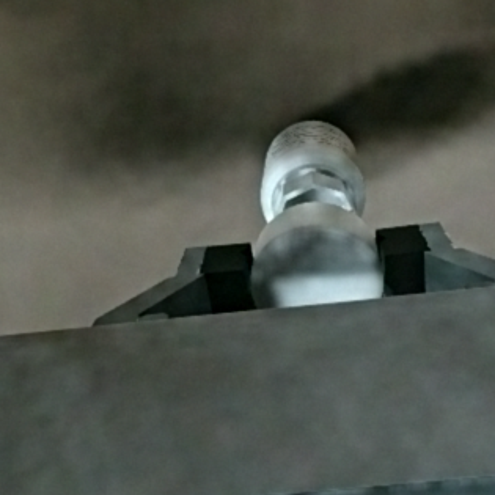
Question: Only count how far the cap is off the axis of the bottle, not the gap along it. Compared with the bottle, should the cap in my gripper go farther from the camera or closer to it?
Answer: It should go farther from the camera.
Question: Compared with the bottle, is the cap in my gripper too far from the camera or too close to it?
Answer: It's too close to the camera.
